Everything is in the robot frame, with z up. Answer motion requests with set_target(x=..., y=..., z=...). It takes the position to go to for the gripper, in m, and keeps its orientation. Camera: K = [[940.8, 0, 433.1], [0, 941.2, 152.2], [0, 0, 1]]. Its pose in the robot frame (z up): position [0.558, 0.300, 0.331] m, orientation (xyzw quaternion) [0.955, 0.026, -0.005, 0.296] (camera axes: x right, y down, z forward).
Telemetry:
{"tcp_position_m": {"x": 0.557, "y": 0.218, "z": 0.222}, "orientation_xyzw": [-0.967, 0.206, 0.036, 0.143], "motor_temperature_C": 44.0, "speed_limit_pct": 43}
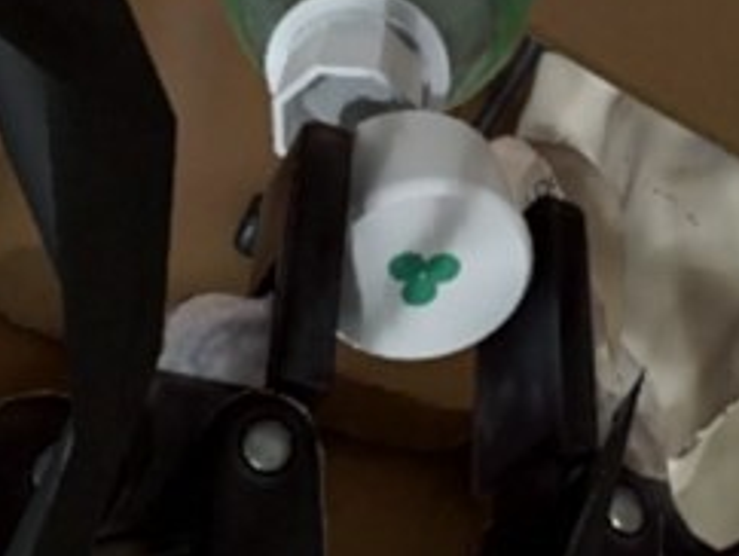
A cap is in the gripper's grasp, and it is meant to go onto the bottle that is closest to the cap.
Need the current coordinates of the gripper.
{"x": 0.557, "y": 0.218, "z": 0.222}
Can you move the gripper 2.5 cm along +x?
set_target(x=0.582, y=0.218, z=0.222)
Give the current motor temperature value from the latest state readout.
44.0 C
